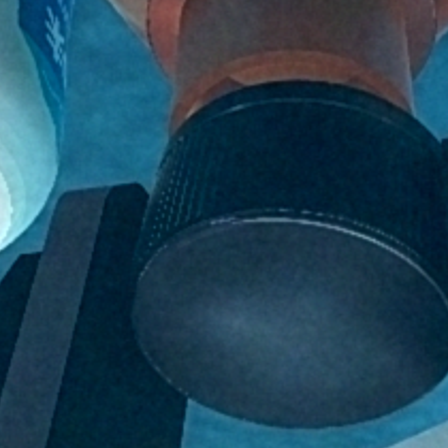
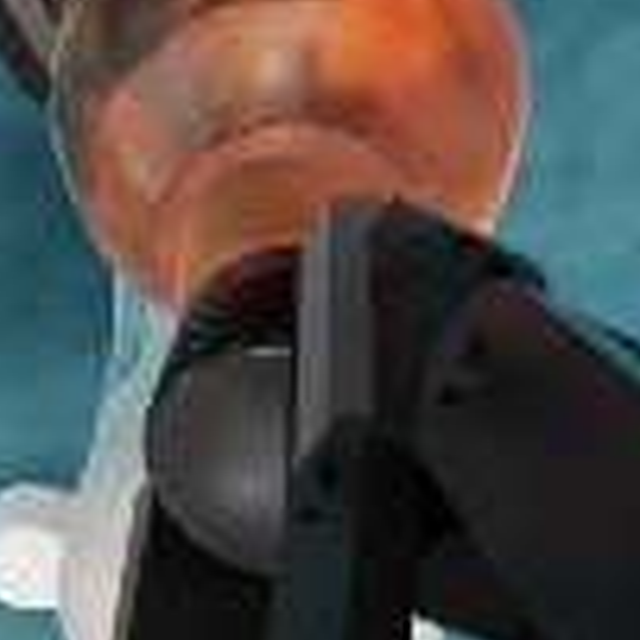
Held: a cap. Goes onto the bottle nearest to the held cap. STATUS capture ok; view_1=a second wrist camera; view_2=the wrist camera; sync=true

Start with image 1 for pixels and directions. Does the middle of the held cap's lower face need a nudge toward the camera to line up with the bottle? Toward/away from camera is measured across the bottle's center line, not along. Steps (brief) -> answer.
Image 1: leading end at [307, 200], bottle at [292, 142]
Image 2: leading end at [317, 368], bottle at [292, 332]
Let g be the gap along the axis, d the offset away from image 1's camera, and s the offset to the right in image 1
s ≈ 1.4 mm
In image 1 it looks 5.7 mm out along the axis: 0.74 g + 0.68 d - 0.01 s = 5.7
In image 2 it looks 2.5 mm across the axis (right is positive): 0.73 d + 0.68 s = 2.5
Solving: g = 5.8 mm, d = 2.1 mm
Answer: Yes
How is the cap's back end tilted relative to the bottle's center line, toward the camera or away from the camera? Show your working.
Leading end at [307, 200]
10 mm back along its center line: [299, 275]
If it were straight, that would be at [308, 284]
The difference has a component of 8.1 px toward the camera
At about 6.27 px/mm, that's 8.1 / 6.27 = 1.3 mm
Its back end leans asin(1.3 / 10) = 7° that way, so its leading end points away from the camera
Answer: Toward
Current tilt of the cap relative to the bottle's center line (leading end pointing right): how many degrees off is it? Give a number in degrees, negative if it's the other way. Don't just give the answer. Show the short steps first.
Leading end at [307, 200]
10 mm back along its center line: [299, 275]
If it were straight, that would be at [308, 284]
The difference has a component of 9.0 px left
At about 10.88 px/mm, that's 9.0 / 10.88 = 0.8 mm
Its back end leans asin(0.8 / 10) = 5° that way, so its leading end points right
Answer: +5
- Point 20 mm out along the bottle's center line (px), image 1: [292, 309]
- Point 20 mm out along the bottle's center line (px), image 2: [294, 453]
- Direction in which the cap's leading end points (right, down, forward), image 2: [0.11, -0.45, 0.89]
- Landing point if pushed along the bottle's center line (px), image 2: [316, 335]
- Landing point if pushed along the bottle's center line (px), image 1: [306, 156]
